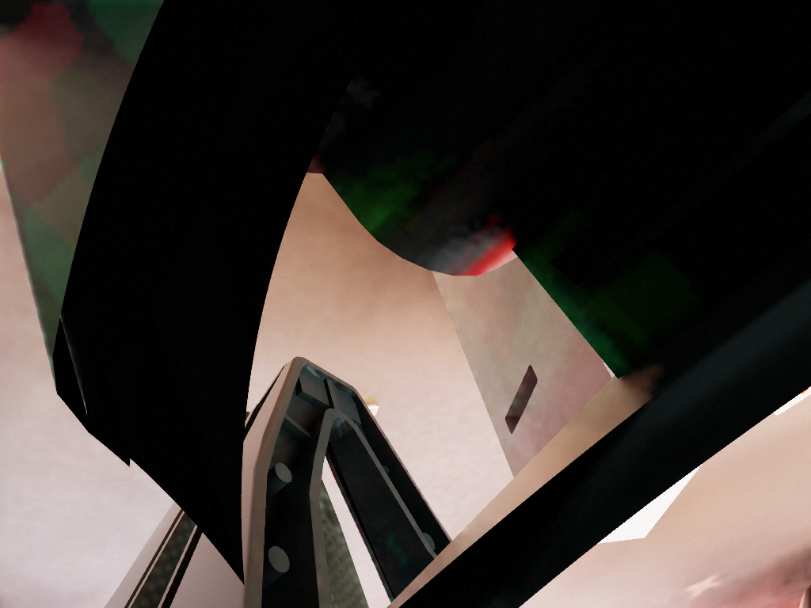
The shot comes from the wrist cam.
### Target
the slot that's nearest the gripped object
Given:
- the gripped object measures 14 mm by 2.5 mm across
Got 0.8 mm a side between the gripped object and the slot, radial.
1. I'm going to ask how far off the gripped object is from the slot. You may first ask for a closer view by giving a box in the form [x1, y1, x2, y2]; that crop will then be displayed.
[330, 270, 570, 510]
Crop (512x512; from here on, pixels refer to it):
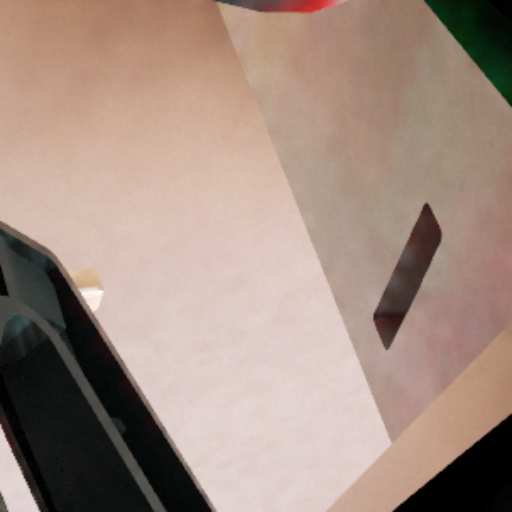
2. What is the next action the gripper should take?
Tilt the gripped object's back end 4 degrees toward the top of the picture and 3 degrees further from the camera, pivoting on its leading end. Turn it 3 degrees anticlockwise, as seen from its back end. Shift the gripped object 1 mm further from the camera. Then guide it straight in.
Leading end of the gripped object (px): [98, 289]
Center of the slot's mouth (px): [406, 279]
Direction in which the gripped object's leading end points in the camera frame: [0.93, -0.06, 0.37]
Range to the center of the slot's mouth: 14.0 cm
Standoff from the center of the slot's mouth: 28 mm
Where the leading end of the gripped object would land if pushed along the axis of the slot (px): [409, 272]
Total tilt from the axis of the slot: 5 degrees
